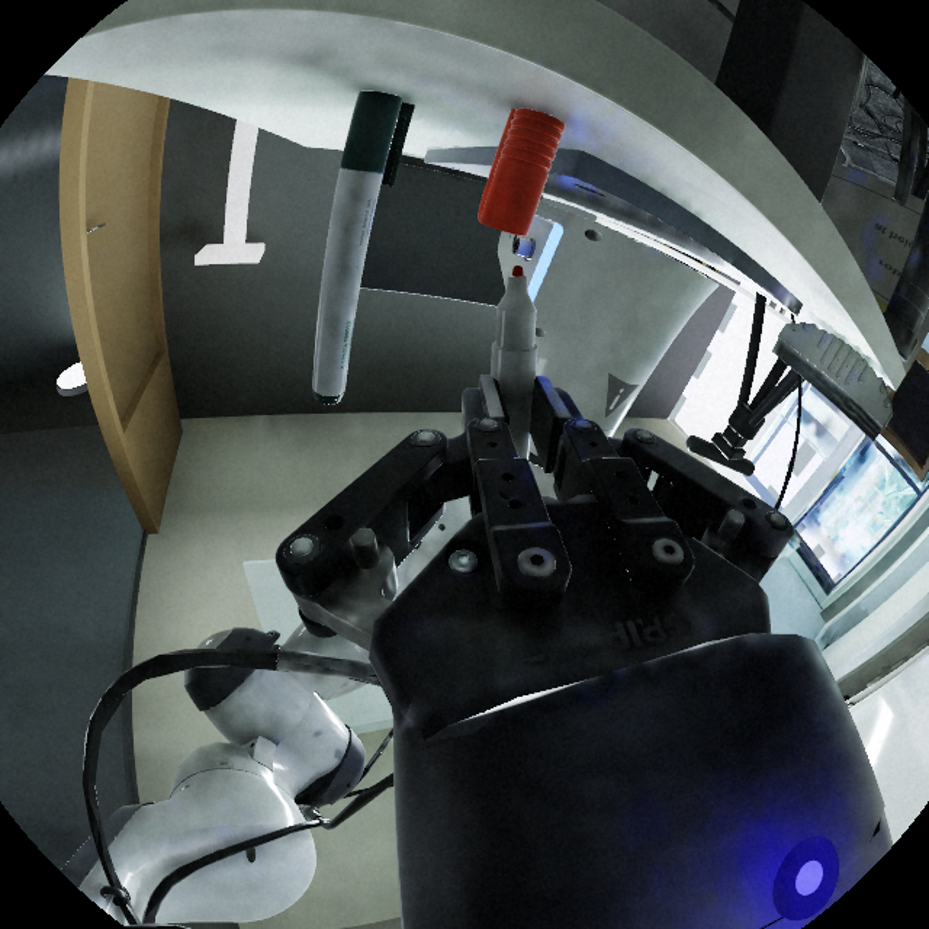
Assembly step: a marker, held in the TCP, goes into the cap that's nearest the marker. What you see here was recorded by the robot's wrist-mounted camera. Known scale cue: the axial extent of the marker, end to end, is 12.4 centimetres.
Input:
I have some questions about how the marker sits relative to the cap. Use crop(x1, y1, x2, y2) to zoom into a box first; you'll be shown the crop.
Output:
crop(450, 200, 600, 350)
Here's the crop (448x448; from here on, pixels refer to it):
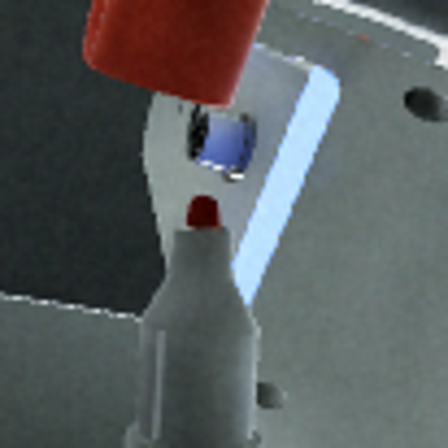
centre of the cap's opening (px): (158, 84)

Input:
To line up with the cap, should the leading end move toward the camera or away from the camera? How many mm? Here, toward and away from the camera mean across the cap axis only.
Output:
Can't tell exactly from this view: probably between 10.0 mm toward and 13.0 mm away. I'd look again from closer, or from another side.

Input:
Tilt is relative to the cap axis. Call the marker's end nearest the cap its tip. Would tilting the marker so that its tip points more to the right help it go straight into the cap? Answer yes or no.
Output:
yes

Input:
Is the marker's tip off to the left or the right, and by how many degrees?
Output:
The left, 15°

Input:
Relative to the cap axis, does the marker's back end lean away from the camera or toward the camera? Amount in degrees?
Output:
toward, 6 degrees
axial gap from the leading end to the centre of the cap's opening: 11.7 mm
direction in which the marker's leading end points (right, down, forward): [0.00, -0.84, -0.55]
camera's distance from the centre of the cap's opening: 14.0 cm
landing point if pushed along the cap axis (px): (233, 104)
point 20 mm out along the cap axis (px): (110, 243)
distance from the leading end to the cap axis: 9.7 mm
